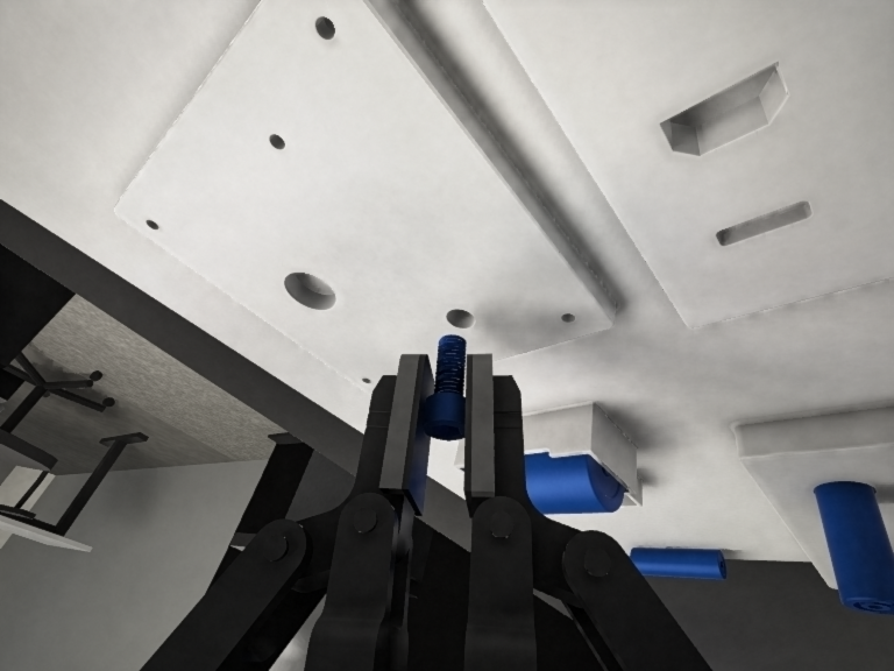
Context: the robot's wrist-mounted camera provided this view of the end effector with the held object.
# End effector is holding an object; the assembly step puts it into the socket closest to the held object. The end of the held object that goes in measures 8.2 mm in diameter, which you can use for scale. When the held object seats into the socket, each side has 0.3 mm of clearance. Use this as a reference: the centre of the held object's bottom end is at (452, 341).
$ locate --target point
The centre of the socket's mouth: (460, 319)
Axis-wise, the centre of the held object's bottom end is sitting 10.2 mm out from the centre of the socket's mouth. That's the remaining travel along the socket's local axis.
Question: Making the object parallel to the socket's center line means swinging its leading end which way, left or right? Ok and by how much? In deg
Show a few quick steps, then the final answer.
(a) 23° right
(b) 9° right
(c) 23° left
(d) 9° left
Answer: Leading end at (452, 341)
20 mm back along its center line: (448, 402)
If it were straight, that would be at (436, 399)
The difference has a component of 11.9 px right
At about 3.72 px/mm, that's 11.9 / 3.72 = 3.2 mm
Its tail end leans asin(3.2 / 20) = 9° that way, so its leading end points left
So: b
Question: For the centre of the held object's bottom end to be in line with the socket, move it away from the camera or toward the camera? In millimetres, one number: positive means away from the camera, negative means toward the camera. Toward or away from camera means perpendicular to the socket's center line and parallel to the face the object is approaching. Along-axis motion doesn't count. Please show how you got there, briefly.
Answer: Leading end at (452, 341), socket at (460, 319)
Gap along the axis ≈ 10.2 mm
Pushed straight in, it lands at (459, 315)
Its miss has a component of 3.5 px toward the camera
Scale that way ≈ 2.04 px/mm
Offset = 3.5 / 2.04 = 1.7 mm
So: 1.7
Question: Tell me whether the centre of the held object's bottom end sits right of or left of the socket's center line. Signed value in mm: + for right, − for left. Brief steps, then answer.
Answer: Leading end at (452, 341), socket at (460, 319)
Gap along the axis ≈ 10.2 mm
Pushed straight in, it lands at (459, 315)
Its miss has a component of 1.9 px left
Scale that way ≈ 3.25 px/mm
Offset = 1.9 / 3.25 = 0.6 mm
So: -0.6
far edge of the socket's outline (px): (458, 327)
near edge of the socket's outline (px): (463, 310)
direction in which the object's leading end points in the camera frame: [0.07, -0.81, 0.59]
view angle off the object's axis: 55°
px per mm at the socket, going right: 3.2
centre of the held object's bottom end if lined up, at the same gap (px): (453, 345)
